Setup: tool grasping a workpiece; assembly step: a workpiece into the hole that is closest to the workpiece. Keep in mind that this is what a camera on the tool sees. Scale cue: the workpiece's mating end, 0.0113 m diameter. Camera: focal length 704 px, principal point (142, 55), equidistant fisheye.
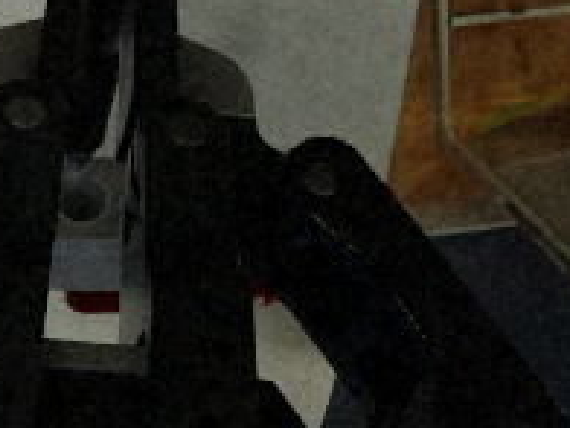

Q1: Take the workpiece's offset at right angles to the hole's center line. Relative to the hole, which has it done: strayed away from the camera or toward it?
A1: away
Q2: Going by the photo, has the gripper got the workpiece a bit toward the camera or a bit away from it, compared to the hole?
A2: A bit away from the camera, 5.4 mm.
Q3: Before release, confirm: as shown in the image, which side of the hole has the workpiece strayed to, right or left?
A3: Left
